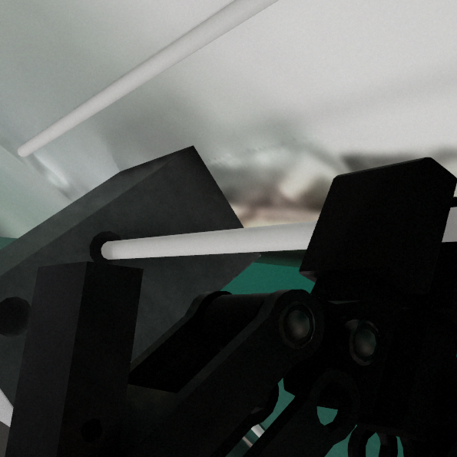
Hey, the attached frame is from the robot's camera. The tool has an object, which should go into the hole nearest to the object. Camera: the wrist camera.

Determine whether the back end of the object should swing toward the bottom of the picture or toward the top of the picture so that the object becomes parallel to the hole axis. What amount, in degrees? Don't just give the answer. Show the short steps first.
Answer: Leading end at (108, 250)
50 mm back along its center line: (207, 242)
If it were straight, that would be at (194, 239)
The difference has a component of 4.6 px toward the bottom of the picture
At about 4.98 px/mm, that's 4.6 / 4.98 = 0.9 mm
Its back end leans asin(0.9 / 50) = 1° that way, so its leading end points toward the top of the picture
Answer: Up, 1°

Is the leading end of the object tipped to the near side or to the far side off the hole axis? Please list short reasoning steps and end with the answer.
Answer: If it were straight, the object would be seen about 20° from end-on
It's seen about 23° from end-on
Its back end leans 23 - 20 = 3° to the far side, so its leading end points to the near side
Answer: Near side

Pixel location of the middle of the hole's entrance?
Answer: (107, 249)

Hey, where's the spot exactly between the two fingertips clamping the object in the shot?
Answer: (420, 187)

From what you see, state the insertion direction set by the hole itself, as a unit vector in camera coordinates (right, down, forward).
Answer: [-0.56, 0.18, 0.81]

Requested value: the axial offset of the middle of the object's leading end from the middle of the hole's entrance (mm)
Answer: 1.6 mm

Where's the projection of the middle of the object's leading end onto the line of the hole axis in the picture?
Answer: (109, 248)

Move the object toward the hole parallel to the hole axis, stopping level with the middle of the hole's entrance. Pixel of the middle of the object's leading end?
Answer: (106, 250)
